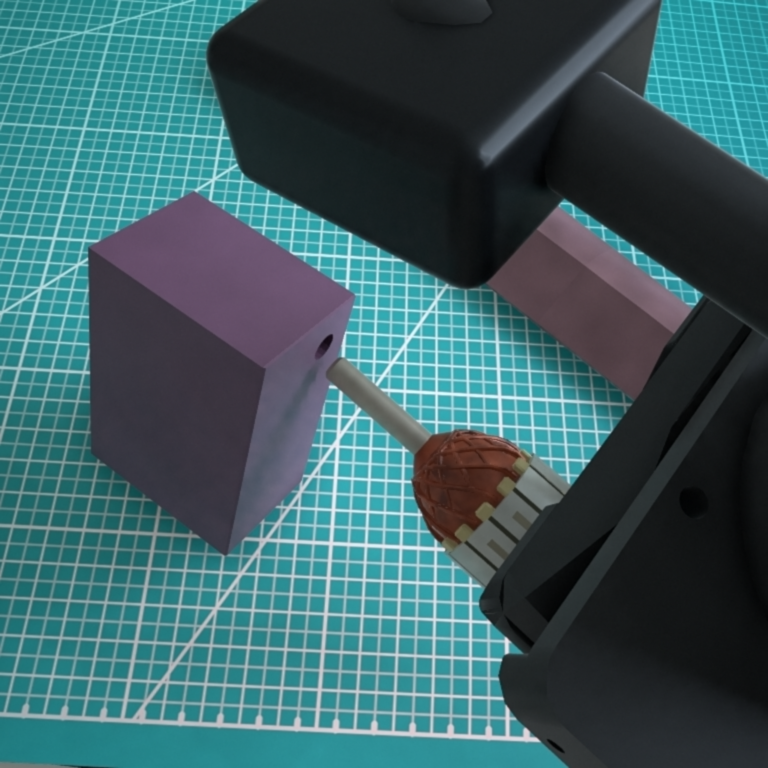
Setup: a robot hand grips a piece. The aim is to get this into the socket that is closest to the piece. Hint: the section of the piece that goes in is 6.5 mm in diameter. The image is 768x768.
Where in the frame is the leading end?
(332, 365)
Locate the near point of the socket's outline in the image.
(320, 344)
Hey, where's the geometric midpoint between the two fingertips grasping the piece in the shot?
(563, 588)
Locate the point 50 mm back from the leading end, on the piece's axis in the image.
(492, 506)
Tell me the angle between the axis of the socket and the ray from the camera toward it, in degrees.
71.9°
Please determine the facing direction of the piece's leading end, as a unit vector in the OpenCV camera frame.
[-0.75, -0.66, 0.05]
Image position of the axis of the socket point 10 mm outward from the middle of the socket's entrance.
(358, 369)
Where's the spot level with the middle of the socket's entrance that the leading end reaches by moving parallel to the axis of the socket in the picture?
(320, 357)
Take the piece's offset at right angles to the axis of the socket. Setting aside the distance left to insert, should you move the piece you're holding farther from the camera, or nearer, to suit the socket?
Nearer
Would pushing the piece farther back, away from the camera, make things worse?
Yes
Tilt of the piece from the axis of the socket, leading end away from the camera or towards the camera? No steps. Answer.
towards
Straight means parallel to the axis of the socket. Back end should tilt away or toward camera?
toward
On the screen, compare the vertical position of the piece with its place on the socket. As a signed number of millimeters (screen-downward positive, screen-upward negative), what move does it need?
-2 mm
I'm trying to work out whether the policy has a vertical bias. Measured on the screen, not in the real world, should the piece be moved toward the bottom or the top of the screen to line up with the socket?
Top
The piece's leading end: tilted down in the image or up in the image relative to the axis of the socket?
up
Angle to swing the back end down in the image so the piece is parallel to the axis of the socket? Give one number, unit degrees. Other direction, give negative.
-7.5
